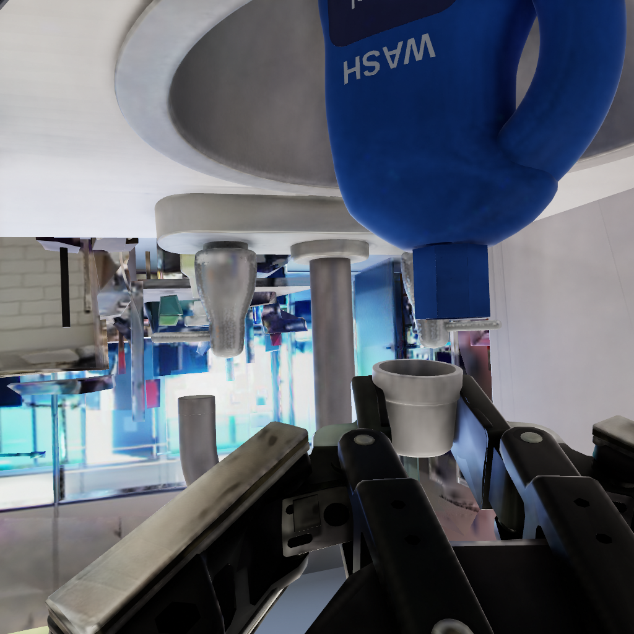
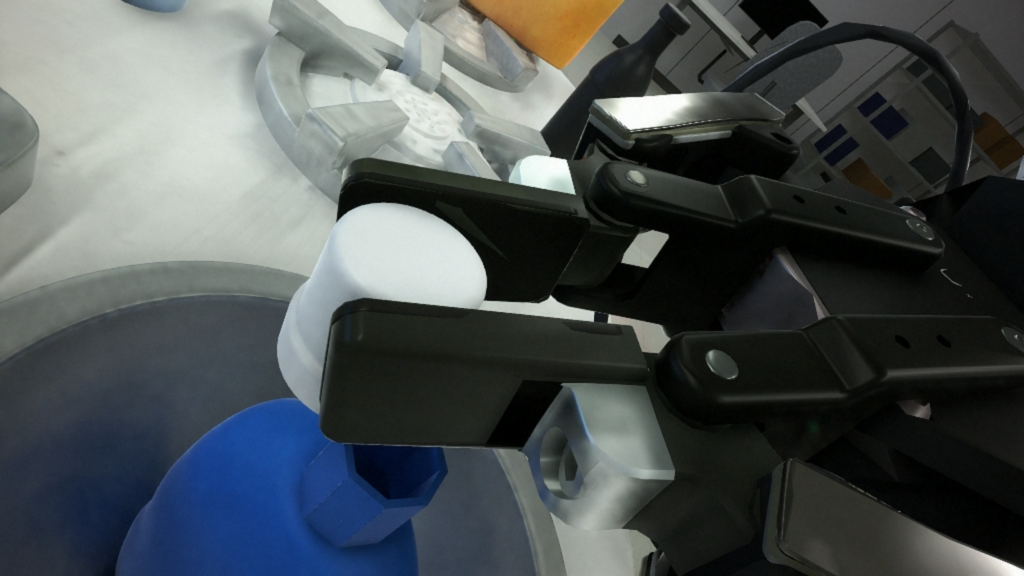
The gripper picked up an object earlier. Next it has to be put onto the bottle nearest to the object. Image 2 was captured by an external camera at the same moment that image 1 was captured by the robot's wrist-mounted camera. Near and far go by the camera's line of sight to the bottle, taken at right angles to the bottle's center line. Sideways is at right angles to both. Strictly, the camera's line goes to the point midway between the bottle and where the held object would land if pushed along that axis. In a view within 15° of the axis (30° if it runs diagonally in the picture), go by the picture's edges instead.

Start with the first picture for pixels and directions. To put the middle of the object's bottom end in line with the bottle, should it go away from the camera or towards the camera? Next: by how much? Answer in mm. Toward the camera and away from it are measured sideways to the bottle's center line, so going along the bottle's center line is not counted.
towards, 11.0 mm
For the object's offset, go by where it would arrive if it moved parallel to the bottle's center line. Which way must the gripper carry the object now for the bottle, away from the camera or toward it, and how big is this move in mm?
Toward the camera, 11.0 mm.
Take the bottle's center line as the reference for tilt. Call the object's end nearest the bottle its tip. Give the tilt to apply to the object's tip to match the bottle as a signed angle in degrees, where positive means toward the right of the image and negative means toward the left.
-4.5°
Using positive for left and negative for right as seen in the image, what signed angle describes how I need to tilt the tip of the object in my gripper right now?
4.5°
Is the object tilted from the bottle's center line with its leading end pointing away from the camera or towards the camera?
towards
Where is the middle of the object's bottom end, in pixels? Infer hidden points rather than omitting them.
[417, 367]
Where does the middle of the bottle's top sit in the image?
[451, 318]
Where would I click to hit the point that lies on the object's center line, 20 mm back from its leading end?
[414, 435]
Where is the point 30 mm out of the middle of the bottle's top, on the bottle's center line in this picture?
[457, 433]
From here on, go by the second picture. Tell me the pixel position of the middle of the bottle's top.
[397, 451]
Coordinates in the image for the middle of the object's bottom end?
[363, 357]
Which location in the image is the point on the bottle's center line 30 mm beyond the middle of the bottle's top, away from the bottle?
[499, 361]
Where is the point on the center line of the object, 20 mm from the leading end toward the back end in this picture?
[407, 269]
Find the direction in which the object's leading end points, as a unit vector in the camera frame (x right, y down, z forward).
[-0.45, 0.66, 0.60]
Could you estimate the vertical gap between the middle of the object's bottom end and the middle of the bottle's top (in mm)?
13.1 mm
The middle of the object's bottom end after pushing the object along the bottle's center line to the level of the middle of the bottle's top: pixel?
[328, 398]
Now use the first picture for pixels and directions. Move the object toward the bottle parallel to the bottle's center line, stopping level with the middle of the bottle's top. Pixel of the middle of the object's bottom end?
[414, 321]
